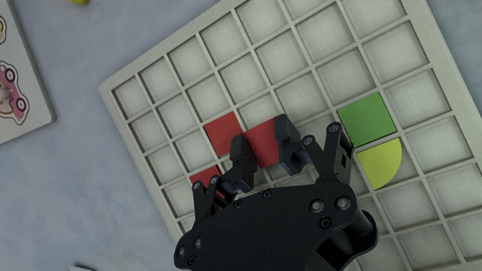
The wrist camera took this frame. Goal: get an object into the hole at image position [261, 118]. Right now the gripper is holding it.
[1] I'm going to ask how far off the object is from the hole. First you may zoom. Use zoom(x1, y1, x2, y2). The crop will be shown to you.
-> zoom(220, 50, 370, 200)
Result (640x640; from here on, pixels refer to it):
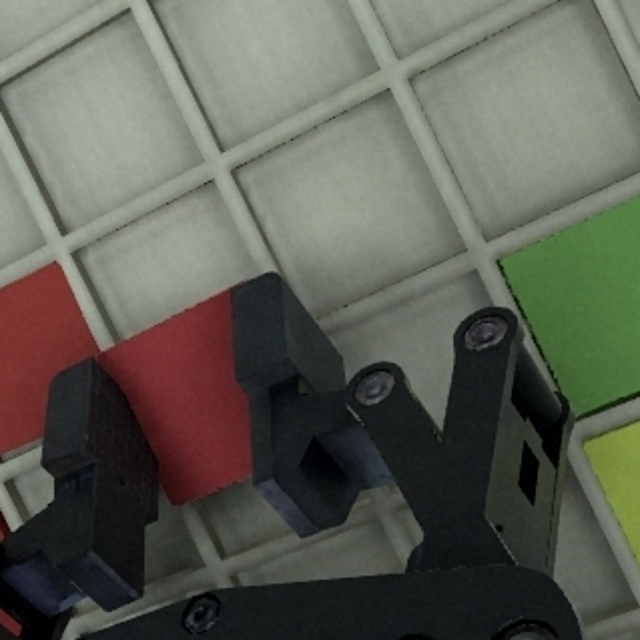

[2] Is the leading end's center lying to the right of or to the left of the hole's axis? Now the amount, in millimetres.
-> Right, 9.5 mm

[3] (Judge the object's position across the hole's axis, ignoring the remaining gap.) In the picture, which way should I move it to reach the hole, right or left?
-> left

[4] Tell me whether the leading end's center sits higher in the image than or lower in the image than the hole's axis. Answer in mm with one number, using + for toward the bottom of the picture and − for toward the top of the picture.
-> 12.6

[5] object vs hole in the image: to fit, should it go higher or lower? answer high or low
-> high

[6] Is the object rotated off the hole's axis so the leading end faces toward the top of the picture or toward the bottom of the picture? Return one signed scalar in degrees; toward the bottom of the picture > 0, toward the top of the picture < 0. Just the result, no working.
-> -2

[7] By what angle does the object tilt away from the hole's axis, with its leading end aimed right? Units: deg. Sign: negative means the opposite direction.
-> 3
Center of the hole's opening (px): (177, 292)
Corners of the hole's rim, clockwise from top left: (69, 253), (214, 177), (289, 332), (142, 400)
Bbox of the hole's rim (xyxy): [69, 177, 289, 400]
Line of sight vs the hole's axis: 16°
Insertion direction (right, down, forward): [0.31, -0.18, 0.93]
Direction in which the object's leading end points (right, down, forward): [0.37, -0.22, 0.91]
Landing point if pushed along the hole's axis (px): (234, 373)
